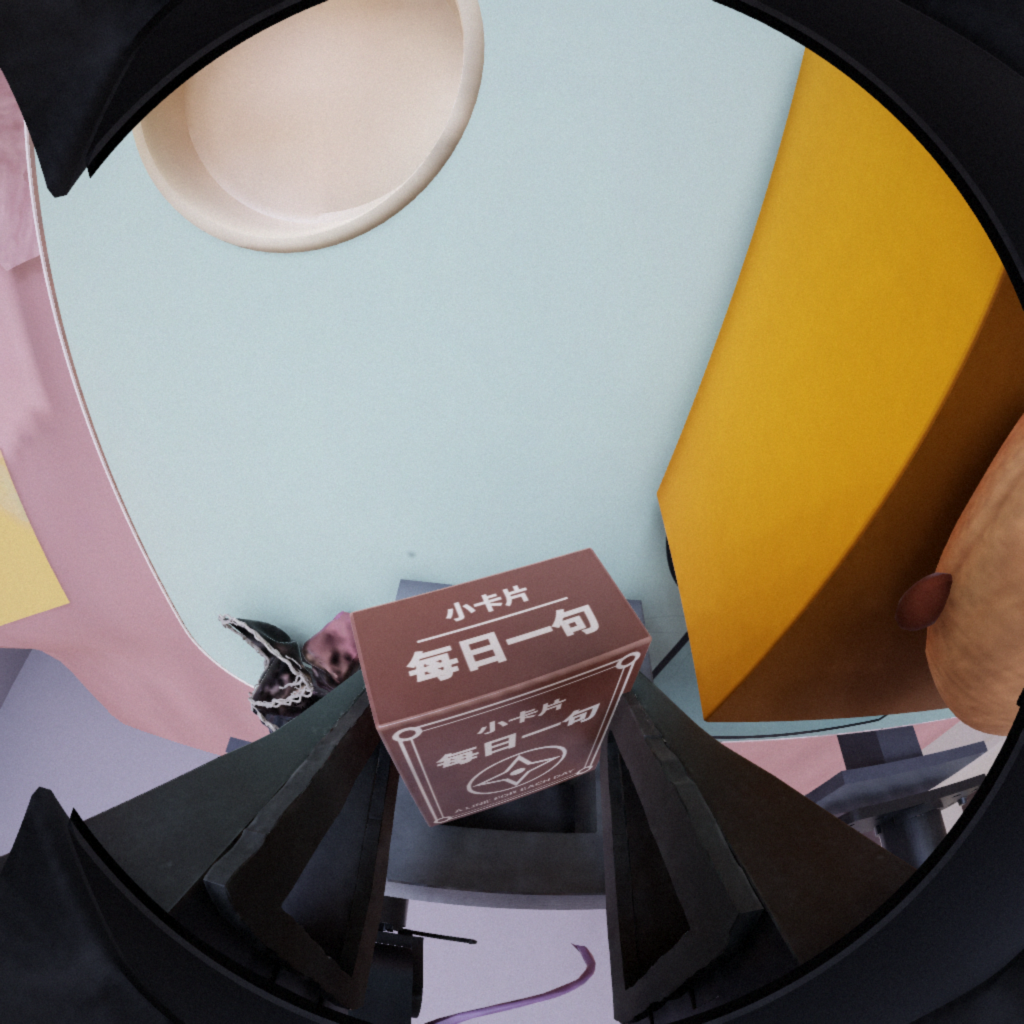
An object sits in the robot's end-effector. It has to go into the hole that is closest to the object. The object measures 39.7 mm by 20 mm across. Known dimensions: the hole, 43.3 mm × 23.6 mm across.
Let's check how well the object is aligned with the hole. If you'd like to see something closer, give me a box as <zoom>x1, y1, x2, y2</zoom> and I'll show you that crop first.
<zoom>320, 560, 650, 890</zoom>
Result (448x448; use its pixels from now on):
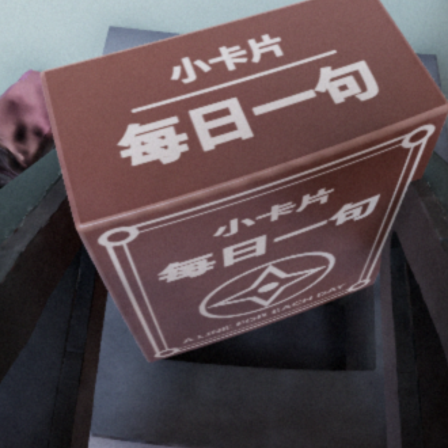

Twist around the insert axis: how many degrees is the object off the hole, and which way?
24°, counterclockwise

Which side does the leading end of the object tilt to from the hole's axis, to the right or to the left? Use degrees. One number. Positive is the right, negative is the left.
4

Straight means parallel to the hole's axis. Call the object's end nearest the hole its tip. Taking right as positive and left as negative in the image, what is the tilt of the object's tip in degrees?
4°

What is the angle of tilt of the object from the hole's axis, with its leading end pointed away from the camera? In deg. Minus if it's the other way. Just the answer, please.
2

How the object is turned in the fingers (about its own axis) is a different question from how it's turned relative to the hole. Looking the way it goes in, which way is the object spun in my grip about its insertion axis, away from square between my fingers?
Counterclockwise

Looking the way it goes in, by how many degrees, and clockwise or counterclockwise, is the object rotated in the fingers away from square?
It's rotated 23° counterclockwise away from square.

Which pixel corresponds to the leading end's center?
[243, 275]

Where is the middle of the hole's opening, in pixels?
[263, 310]

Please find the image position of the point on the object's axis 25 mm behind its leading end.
[242, 214]

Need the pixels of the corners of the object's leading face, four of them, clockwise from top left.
[114, 258], [327, 190], [375, 284], [148, 364]

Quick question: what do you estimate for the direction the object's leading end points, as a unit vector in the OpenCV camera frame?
[-0.02, 0.74, 0.67]

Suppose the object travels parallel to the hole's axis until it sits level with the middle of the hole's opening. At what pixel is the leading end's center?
[236, 309]
